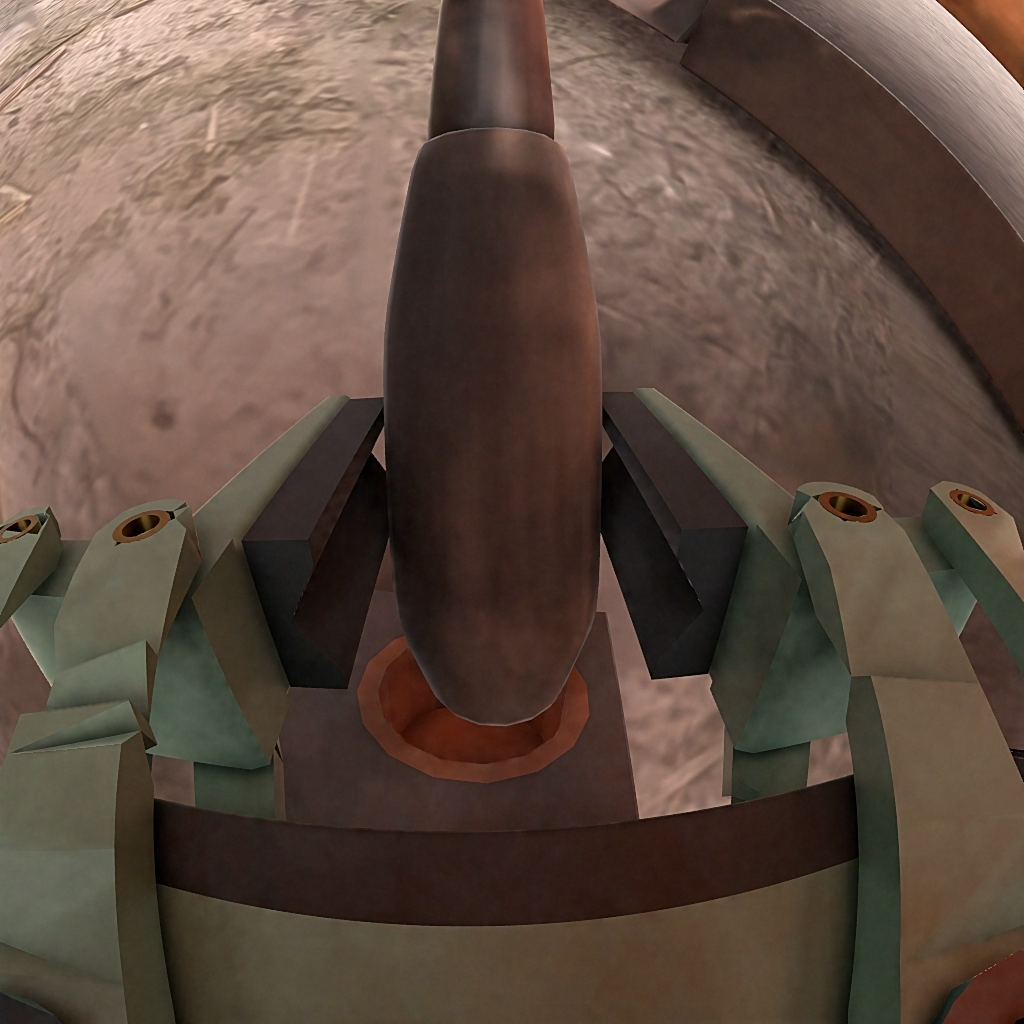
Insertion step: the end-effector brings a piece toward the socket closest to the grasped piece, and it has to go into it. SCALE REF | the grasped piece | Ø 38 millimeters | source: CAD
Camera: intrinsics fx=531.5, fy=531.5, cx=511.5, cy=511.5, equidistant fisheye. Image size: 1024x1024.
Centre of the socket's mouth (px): [474, 690]
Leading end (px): [497, 683]
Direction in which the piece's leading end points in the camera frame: [0.00, 0.90, 0.43]
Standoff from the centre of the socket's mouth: 2.7 mm
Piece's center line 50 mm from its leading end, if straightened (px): [516, 463]
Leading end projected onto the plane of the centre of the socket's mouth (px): [497, 692]
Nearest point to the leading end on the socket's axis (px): [474, 681]
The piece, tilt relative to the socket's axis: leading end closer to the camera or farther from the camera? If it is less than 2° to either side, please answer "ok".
ok
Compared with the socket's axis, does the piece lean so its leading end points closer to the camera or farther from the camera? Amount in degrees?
Farther, 1.1°
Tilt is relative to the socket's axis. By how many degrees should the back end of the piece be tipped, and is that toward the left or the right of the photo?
4.4°, toward the right.
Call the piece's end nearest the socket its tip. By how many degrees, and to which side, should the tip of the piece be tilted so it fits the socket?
4.4° to the left
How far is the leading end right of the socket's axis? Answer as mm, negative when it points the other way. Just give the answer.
5.1
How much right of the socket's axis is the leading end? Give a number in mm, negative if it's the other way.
5.1
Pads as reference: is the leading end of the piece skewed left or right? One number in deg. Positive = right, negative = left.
-0.6
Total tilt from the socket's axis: 4.6°
